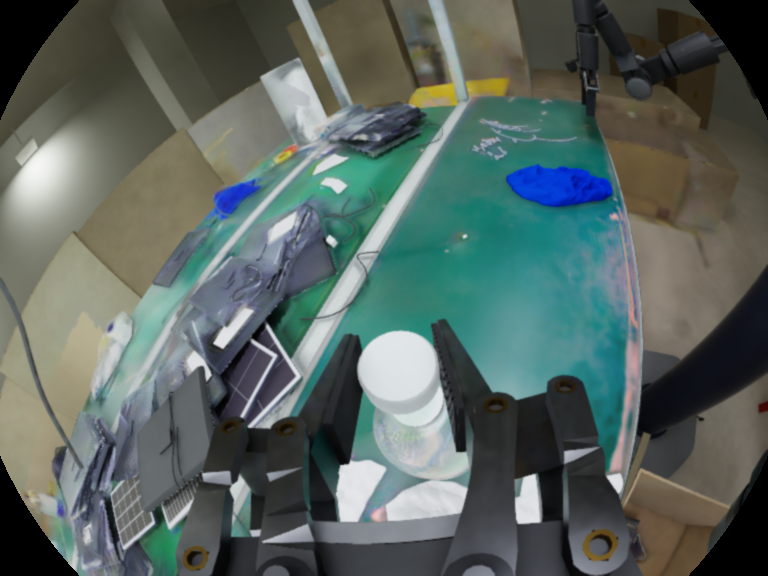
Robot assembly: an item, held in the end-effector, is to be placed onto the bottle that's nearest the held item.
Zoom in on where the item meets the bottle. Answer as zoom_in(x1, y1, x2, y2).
zoom_in(340, 320, 470, 450)
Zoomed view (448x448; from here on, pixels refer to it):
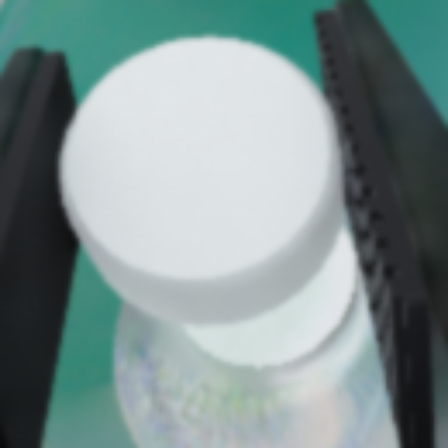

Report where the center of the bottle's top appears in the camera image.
x=261, y=276

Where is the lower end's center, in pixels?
x=212, y=202

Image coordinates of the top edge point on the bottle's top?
x=257, y=189

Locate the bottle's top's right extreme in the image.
x=356, y=264

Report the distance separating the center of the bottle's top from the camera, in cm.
16.2 cm

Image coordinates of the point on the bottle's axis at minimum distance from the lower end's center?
x=217, y=222

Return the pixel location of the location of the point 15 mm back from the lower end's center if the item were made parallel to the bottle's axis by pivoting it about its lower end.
x=181, y=162

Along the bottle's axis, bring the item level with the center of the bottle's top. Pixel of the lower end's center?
x=257, y=258

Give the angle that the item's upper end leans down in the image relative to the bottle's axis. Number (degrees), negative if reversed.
-1

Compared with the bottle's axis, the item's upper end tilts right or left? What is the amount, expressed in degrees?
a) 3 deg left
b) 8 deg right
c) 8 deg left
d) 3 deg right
b

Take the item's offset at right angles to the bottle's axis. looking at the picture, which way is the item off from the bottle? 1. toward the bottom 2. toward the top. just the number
2
